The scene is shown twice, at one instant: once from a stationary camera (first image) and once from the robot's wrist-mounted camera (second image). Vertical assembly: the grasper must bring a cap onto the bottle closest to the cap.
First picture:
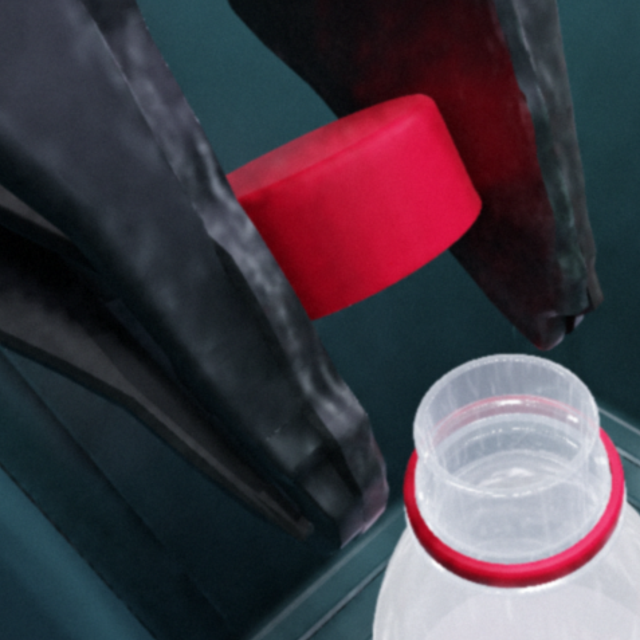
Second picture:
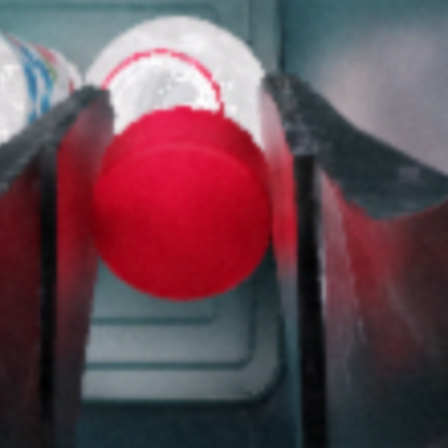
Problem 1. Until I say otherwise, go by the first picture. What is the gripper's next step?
Swing the cap's rear end 14° right and 21° toward the camera, pivoting on its leading end. Shift the cap 1.46 cm right and 0.52 cm toward the camera. Then guide it straight on.

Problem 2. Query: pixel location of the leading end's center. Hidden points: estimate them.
(354, 258)

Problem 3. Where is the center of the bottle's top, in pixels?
(505, 419)

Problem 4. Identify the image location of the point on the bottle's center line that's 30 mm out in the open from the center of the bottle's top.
(484, 239)

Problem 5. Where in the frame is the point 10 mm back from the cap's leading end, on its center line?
(314, 179)

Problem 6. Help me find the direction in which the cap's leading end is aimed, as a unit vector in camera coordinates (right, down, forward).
[0.39, 0.84, 0.37]

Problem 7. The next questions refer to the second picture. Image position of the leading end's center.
(185, 184)

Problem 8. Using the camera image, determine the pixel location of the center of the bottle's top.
(154, 113)

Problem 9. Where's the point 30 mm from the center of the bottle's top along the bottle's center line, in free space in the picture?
(137, 113)

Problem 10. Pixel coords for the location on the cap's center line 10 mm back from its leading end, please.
(181, 214)

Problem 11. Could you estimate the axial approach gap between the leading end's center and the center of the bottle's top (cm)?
2.66 cm

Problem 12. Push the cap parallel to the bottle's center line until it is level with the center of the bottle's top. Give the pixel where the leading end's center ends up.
(192, 172)

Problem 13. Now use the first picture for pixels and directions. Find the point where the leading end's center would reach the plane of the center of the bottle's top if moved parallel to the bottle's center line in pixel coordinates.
(393, 410)
